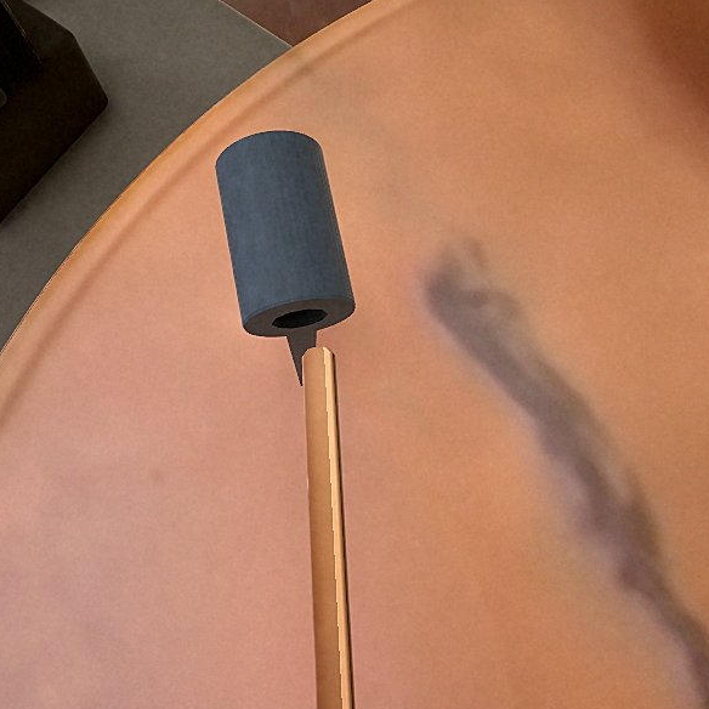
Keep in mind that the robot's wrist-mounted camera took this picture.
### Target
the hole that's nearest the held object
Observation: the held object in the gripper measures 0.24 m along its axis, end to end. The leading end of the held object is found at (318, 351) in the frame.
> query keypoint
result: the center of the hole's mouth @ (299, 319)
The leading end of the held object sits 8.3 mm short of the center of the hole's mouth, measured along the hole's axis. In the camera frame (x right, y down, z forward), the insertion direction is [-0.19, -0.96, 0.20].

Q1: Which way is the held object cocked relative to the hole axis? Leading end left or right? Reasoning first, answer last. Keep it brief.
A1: Leading end at (318, 351)
50 mm back along its center line: (334, 675)
If it were straight, that would be at (380, 660)
The difference has a component of 46.8 px left
At about 6.7 px/mm, that's 46.8 / 6.7 = 7.0 mm
Its rear end leans asin(7.0 / 50) = 8° that way, so its leading end points right
=> Right

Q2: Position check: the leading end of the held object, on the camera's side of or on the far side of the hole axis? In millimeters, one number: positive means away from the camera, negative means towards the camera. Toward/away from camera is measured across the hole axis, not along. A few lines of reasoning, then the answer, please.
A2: Leading end at (318, 351), hole at (299, 319)
Gap along the axis ≈ 8.3 mm
Pushed straight in, it lands at (309, 305)
Its miss has a component of 11.4 px towards the camera
Scale that way ≈ 1.68 px/mm
Offset = 11.4 / 1.68 = 6.8 mm
=> -6.8

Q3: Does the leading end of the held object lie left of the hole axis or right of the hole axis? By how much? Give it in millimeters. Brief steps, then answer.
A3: Leading end at (318, 351), hole at (299, 319)
Gap along the axis ≈ 8.3 mm
Pushed straight in, it lands at (309, 305)
Its miss has a component of 11.9 px right
Scale that way ≈ 5.57 px/mm
Offset = 11.9 / 5.57 = 2.1 mm
=> 2.1 mm right

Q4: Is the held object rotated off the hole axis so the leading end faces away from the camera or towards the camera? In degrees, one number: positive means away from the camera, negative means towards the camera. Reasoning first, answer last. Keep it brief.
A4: If it were straight, the held object would be seen about 76° from end-on
It's seen about 70° from end-on
Its rear end leans 76 - 70 = 6° towards the camera, so its leading end points away from the camera
=> 6

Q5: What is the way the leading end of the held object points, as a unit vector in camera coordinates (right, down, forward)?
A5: [-0.05, -0.95, 0.32]
